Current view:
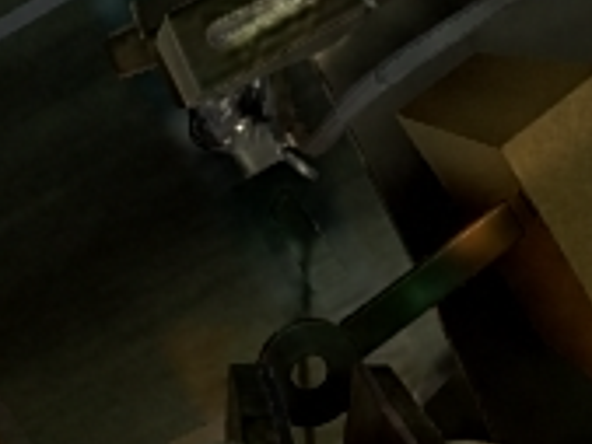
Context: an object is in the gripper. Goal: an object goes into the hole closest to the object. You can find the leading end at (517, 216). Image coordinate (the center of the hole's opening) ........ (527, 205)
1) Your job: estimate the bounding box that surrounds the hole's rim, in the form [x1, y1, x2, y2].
[513, 184, 541, 225]
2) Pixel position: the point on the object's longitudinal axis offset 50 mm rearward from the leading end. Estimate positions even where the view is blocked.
(288, 390)
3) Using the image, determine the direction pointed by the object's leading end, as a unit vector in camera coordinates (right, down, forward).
[0.79, -0.60, -0.14]
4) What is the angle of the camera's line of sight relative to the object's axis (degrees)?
78°
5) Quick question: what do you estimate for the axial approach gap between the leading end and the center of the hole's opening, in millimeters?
1.9 mm
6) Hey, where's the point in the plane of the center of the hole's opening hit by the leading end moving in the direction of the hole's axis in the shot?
(525, 209)
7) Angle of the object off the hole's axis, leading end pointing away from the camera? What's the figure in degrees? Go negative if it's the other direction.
0
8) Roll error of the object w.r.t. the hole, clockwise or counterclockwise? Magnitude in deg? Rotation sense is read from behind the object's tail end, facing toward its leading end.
Unclear from this view: somewhere between 24° clockwise and 11° counterclockwise. A closer look or another angle would help.
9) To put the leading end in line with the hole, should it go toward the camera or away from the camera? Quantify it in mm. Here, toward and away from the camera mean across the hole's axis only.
Hard to tell from this view: somewhere between 6.0 mm toward and 5.0 mm away. I'd look again from closer, or from another side.
